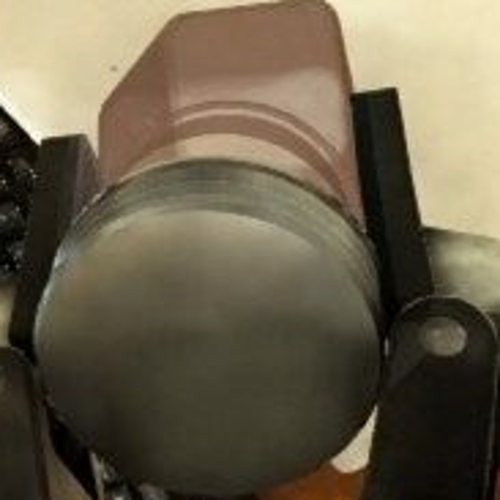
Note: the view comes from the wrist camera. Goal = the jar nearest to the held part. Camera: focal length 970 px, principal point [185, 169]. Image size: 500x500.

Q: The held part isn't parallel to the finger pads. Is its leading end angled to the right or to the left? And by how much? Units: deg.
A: 1° left
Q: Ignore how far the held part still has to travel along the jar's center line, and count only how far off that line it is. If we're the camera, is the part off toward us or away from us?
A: away from us
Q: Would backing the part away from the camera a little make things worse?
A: Yes
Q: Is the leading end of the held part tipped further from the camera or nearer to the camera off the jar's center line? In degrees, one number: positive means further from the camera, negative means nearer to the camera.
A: -7
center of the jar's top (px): [221, 263]
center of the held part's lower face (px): [217, 309]
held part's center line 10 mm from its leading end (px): [211, 355]
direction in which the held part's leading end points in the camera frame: [0.10, -0.43, 0.90]
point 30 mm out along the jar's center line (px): [210, 374]
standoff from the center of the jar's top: 10.6 mm
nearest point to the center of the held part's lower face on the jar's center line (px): [217, 297]
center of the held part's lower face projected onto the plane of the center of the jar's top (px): [220, 274]
